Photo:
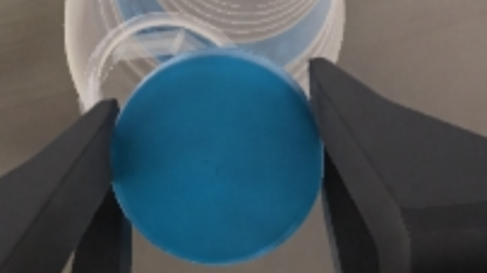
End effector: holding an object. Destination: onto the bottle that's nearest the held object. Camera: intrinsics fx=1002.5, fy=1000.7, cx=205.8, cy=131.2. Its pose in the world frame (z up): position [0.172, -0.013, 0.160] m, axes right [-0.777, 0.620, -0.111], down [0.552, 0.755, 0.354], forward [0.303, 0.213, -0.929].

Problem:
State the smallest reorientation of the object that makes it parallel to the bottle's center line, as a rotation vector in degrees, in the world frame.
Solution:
[-7, 9, 0]

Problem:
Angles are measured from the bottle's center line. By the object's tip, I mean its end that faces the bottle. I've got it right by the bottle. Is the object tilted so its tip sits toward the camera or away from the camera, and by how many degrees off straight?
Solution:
Tip away from the camera, 12°

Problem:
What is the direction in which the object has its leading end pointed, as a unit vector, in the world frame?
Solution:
[0.16, 0.12, -0.98]

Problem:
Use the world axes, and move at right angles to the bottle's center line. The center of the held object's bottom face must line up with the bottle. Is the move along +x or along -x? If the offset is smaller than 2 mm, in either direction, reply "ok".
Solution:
+x

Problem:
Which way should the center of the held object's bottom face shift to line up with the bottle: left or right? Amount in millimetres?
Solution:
11.2 mm left

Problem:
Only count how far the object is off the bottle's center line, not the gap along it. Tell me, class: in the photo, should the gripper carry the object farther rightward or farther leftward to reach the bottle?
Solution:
It should carry it farther leftward.

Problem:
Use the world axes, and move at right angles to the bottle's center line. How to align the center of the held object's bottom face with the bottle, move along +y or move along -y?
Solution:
-y

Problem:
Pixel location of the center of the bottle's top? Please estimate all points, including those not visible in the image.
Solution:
[156, 120]

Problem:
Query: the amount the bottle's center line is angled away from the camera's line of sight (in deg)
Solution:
22

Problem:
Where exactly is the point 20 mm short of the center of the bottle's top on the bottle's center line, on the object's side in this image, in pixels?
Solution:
[135, 166]

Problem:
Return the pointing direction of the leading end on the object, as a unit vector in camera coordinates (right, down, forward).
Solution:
[0.06, -0.17, 0.98]

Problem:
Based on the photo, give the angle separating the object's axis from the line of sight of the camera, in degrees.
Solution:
11

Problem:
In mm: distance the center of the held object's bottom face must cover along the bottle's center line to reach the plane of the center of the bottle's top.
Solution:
6.0 mm

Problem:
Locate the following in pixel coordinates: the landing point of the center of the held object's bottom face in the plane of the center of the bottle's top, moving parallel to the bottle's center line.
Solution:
[223, 133]
